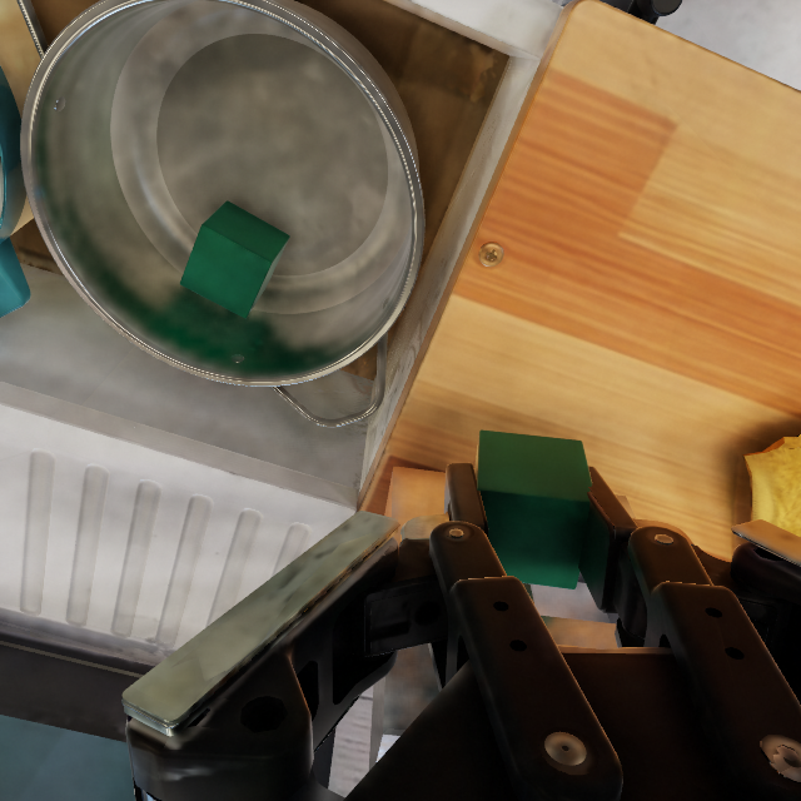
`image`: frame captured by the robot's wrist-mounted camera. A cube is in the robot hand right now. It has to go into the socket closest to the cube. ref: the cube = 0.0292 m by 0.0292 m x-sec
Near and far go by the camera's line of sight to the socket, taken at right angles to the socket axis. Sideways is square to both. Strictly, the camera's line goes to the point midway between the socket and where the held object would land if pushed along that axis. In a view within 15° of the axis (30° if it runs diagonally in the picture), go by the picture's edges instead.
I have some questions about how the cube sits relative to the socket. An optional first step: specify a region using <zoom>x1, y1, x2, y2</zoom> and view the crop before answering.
<zoom>280, 350, 730, 800</zoom>
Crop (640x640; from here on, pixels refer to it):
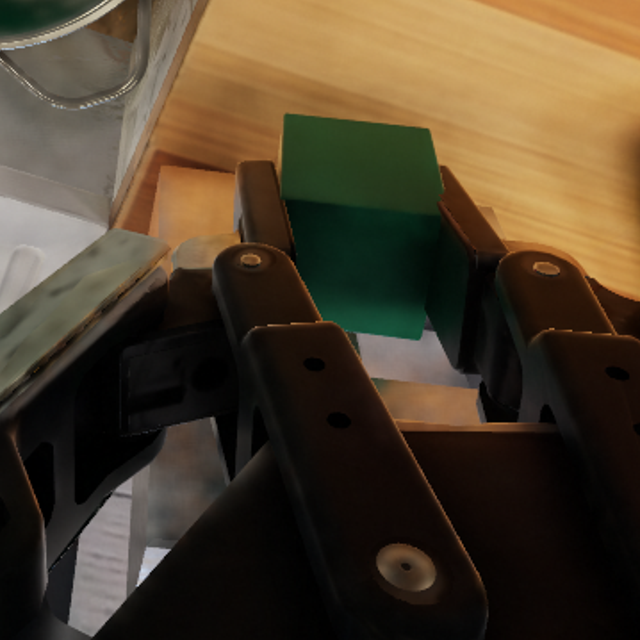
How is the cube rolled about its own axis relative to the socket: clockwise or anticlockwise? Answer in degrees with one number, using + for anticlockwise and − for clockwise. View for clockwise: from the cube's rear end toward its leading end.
-7
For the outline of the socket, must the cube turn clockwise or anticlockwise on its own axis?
Anticlockwise
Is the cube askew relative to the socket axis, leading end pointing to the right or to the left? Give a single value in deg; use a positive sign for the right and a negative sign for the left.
7
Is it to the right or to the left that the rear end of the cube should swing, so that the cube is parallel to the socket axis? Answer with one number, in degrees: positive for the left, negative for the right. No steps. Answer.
-7
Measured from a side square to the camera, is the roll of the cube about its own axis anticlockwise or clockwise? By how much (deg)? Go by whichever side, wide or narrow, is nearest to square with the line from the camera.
9° anticlockwise
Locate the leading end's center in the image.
(339, 279)
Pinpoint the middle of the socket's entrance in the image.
(425, 323)
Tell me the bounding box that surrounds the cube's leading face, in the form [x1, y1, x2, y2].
[263, 225, 421, 342]
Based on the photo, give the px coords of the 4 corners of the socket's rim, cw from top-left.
(340, 260), (476, 277), (523, 394), (365, 376)
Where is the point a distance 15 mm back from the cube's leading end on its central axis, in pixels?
(349, 220)
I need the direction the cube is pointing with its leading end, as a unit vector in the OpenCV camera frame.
[-0.04, 0.88, 0.48]
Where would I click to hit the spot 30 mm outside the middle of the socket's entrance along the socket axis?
(474, 209)
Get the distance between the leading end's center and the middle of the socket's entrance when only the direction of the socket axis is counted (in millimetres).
4.5
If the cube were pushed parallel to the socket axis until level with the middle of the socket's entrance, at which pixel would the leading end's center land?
(333, 295)
